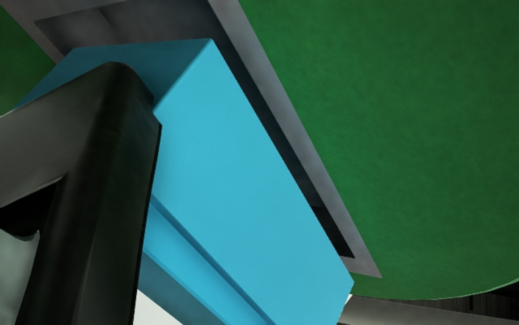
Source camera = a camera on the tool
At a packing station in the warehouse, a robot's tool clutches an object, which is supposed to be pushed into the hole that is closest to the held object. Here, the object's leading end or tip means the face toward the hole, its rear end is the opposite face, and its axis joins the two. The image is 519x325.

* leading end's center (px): (232, 180)
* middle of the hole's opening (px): (217, 156)
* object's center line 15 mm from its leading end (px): (189, 247)
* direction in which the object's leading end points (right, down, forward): [0.47, -0.76, 0.45]
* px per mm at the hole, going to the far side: 2.3
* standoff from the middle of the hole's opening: 4 mm
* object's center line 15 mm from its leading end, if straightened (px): (196, 249)
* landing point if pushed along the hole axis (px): (240, 165)
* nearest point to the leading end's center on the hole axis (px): (208, 171)
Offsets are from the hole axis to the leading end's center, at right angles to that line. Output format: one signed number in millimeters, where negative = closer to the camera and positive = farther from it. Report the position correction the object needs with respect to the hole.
2
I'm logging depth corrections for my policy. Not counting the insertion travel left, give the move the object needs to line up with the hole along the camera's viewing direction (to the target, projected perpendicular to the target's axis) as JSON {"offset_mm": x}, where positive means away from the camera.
{"offset_mm": 2}
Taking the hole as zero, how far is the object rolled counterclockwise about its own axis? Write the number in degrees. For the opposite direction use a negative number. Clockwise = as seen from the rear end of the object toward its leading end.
0
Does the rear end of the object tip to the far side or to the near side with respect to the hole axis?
far side
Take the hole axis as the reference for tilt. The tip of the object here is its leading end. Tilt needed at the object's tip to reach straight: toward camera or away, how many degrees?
Away, 2°
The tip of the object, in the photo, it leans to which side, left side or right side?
right
